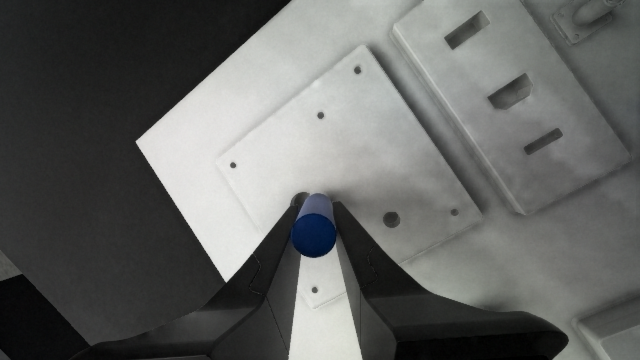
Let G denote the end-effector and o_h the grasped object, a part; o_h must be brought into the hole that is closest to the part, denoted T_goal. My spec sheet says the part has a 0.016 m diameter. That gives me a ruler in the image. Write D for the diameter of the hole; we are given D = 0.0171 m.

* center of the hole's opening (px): [304, 206]
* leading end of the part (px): [317, 207]
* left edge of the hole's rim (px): [290, 206]
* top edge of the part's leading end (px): [317, 193]
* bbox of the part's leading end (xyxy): [303, 193, 332, 221]
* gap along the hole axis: 4.7 mm
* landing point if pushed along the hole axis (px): [319, 205]
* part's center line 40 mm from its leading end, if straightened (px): [297, 228]

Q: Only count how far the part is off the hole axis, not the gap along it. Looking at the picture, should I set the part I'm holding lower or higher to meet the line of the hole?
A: lower

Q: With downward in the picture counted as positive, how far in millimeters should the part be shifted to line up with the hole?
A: +1.0 mm
